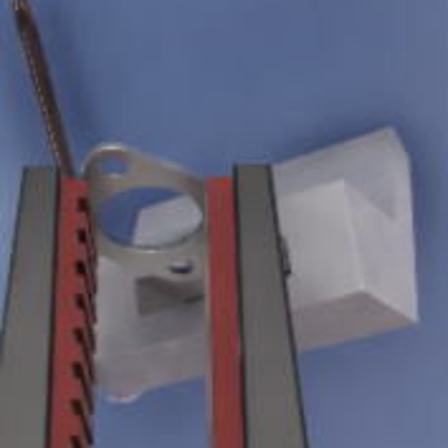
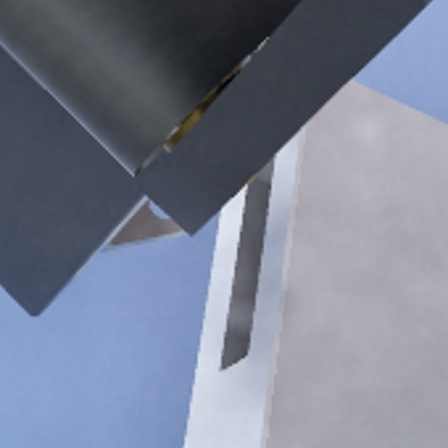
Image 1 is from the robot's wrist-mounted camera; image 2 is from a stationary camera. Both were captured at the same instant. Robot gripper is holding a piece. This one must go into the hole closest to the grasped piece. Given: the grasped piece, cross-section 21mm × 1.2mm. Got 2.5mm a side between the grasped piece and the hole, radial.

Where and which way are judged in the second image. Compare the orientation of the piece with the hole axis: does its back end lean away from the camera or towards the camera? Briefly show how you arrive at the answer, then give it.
If it were straight, the piece would be seen about 69° from end-on
It's seen about 88° from end-on
Its back end leans 88 - 69 = 19° away from the camera, so its leading end points towards the camera
Answer: Away

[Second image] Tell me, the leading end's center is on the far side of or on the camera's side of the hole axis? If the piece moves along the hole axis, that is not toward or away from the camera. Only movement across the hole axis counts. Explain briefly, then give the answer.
The second image: leading end at (196, 218), hole at (248, 258)
The first image: leading end at (190, 277), hole at (209, 277)
Let g be the gap along the axis, d the offset away from the second image's camera, and s the offset downward in the second image
s ≈ -1.8 mm
In the second image it looks 6.9 mm out along the axis: 0.92 g + 0.4 d = 6.9
In the first image it looks 1.2 mm across the axis (down is positive): -1.0 d + 0.07 s = 1.2
Solving: g = 8.1 mm, d = -1.3 mm
Answer: Camera's side
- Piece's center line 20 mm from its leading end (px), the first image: (135, 195)
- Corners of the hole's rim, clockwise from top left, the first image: (133, 279), (285, 234), (292, 274), (138, 317)
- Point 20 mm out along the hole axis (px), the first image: (141, 245)
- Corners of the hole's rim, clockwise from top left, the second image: (248, 172), (276, 150), (248, 355), (219, 373)
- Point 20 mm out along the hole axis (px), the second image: (89, 191)
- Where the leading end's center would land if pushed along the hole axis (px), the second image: (259, 245)
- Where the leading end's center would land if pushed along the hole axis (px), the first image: (216, 289)

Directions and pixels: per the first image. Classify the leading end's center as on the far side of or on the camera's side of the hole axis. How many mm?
1.9 mm to the camera's side

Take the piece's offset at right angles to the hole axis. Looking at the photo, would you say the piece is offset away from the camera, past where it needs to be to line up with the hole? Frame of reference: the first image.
No
